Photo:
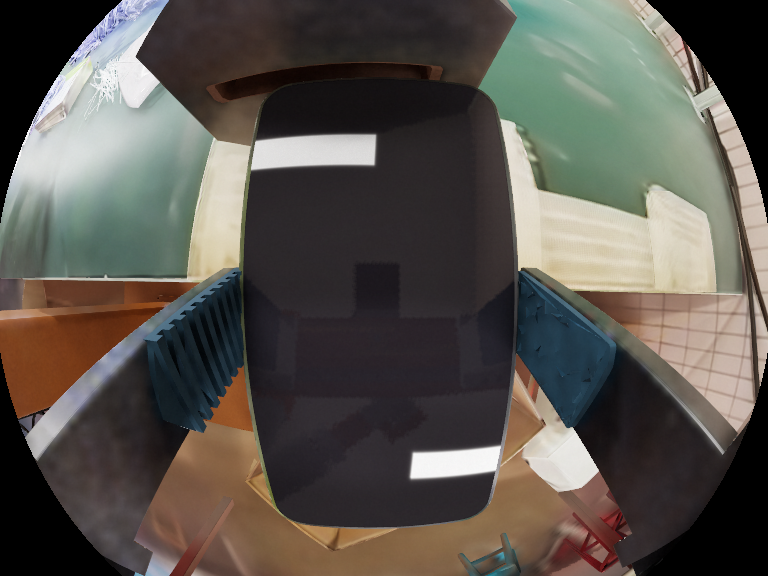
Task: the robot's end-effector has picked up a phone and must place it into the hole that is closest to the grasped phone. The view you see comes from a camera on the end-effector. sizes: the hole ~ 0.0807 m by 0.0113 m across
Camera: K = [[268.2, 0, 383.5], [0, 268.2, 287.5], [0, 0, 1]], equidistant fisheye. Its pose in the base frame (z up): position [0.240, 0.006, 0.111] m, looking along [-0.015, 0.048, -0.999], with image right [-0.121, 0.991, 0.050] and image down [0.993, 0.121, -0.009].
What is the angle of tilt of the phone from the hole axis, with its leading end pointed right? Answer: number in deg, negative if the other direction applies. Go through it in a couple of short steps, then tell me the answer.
Leading end at [378, 84]
50 mm back along its center line: [379, 218]
If it were straight, that would be at [379, 217]
The difference has a component of 0.1 px left
At about 3.55 px/mm, that's 0.1 / 3.55 = 0.0 mm
Its tail end leans asin(0.0 / 50) = 0° that way
Answer: 0
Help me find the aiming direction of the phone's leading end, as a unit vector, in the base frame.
[-0.99, -0.13, 0.01]
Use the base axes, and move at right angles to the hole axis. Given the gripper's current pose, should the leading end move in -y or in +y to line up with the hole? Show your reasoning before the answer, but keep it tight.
Move right ≈ -21.6 mm, along [-0.13, 0.98, -0.11]
Move away from the camera ≈ 3.3 mm, along [0.01, -0.11, -0.99]
y: -21.6 × 0.98 + 3.3 × -0.11 = -21.5 mm
Answer: -y
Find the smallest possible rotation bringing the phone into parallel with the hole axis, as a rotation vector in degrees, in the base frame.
[0, -1, 0]
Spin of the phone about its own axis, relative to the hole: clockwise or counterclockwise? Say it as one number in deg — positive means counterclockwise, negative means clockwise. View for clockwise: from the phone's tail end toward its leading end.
1
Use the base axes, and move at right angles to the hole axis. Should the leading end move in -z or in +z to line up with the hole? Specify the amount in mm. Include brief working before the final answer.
Move right ≈ -21.6 mm, along [-0.13, 0.98, -0.11]
Move away from the camera ≈ 3.3 mm, along [0.01, -0.11, -0.99]
z: -21.6 × -0.11 + 3.3 × -0.99 = -0.9 mm
Answer: -z, 0.9 mm
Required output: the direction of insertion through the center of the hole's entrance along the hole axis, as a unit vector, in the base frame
[-0.99, -0.13, 0.00]
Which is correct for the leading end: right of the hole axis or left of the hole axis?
Right
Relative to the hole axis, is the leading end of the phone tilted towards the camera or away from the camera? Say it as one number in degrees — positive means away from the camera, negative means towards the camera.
-1
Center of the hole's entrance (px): [317, 75]
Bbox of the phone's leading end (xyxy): [281, 75, 475, 98]
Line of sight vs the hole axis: 45°
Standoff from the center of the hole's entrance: 6.7 mm
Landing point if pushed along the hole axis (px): [378, 72]
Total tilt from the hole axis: 1°
